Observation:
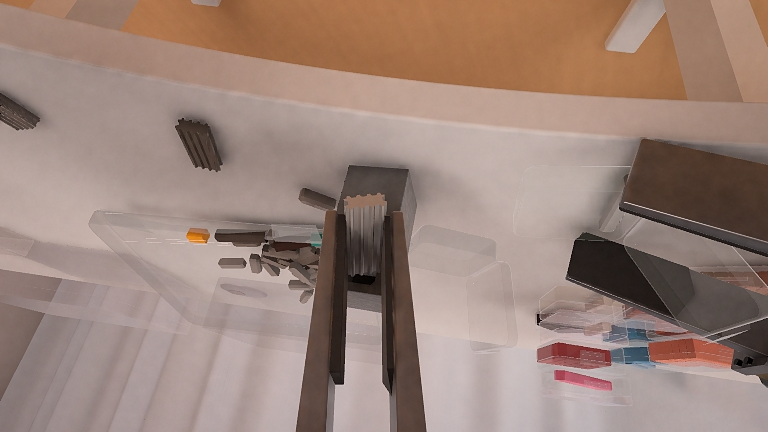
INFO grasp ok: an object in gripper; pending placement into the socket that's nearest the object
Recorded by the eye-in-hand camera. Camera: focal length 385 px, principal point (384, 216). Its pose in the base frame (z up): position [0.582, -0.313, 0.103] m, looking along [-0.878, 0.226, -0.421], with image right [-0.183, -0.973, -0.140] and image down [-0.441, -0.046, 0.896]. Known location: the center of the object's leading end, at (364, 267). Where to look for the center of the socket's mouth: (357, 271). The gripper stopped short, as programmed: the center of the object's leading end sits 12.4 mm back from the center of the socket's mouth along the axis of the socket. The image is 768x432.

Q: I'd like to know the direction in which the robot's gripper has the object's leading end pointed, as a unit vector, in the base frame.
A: [-0.92, 0.16, 0.36]

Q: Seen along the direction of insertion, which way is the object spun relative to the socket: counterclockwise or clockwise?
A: It's spun counterclockwise.

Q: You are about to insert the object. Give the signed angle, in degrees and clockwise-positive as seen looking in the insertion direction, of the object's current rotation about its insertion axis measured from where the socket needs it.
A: -25°

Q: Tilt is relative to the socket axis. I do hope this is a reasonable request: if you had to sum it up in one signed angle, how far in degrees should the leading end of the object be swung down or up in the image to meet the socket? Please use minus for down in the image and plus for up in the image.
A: +20°

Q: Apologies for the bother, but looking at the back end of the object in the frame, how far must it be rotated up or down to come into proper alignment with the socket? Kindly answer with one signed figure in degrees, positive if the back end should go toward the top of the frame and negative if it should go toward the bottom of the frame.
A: -20°
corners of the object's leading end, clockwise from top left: (345, 263), (379, 259), (383, 272), (348, 277)

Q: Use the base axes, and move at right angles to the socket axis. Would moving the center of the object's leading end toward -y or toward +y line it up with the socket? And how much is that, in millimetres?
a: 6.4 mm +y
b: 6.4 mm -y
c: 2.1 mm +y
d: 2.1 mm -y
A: a

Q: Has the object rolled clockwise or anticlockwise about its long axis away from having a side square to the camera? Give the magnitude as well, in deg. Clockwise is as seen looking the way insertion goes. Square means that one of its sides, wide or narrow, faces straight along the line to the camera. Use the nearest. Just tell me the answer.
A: anticlockwise, 11 deg
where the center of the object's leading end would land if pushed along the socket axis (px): (370, 277)

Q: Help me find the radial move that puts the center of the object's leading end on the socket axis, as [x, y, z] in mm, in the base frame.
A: [0.0, 6.4, -2.0]

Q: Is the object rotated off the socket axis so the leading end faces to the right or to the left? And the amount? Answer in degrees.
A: left, 12 deg

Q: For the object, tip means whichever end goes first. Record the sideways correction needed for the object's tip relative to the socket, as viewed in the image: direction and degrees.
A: Right, 12°

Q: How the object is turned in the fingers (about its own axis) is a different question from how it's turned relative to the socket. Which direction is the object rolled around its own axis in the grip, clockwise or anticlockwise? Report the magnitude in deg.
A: anticlockwise, 11 deg
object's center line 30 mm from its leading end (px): (365, 213)

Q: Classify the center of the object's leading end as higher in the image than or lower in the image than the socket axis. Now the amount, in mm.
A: lower, 2.9 mm
